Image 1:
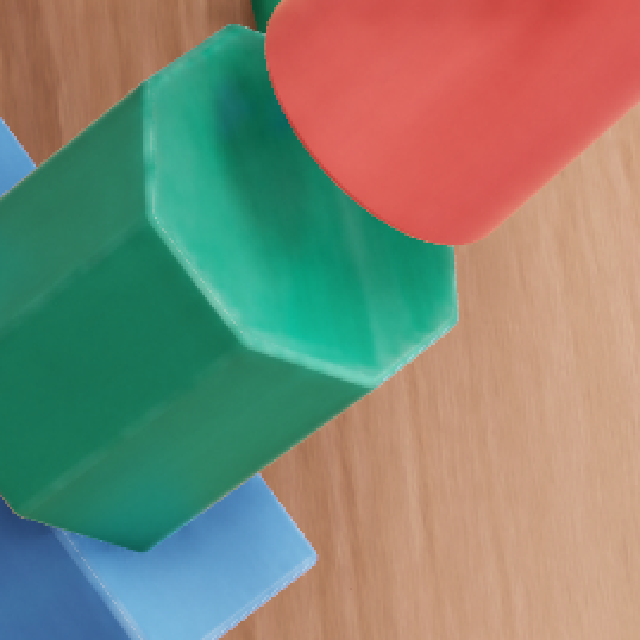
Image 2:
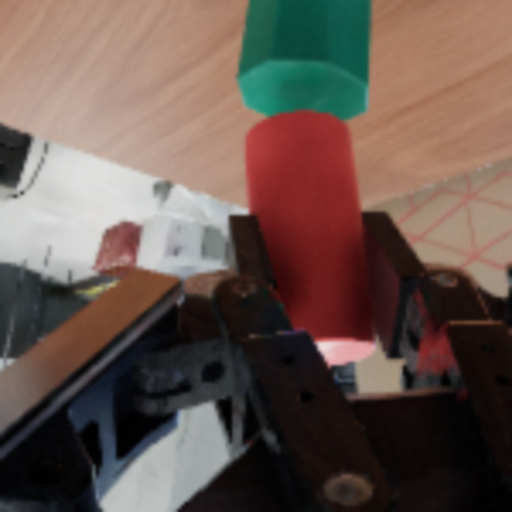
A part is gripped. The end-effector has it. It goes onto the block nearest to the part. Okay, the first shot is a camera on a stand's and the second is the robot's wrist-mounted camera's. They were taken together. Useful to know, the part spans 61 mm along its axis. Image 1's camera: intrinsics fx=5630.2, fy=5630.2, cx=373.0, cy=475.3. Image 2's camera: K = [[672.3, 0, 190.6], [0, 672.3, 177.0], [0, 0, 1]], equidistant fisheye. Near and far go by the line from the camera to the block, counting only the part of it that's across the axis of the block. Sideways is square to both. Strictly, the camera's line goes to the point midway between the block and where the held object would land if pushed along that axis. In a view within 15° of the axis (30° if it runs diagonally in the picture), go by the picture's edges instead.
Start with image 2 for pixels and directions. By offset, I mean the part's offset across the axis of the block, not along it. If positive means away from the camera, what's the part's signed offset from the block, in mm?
-1.5 mm
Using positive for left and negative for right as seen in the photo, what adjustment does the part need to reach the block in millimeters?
-0.6 mm
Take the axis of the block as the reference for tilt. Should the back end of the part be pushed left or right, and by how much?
Left, 9°
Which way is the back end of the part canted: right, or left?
It's canted right.
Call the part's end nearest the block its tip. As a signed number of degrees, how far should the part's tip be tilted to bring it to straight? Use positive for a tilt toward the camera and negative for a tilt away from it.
+5°
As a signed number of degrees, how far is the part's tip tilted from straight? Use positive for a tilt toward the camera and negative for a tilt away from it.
-5°
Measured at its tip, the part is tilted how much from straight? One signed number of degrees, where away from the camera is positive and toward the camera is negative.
+5°
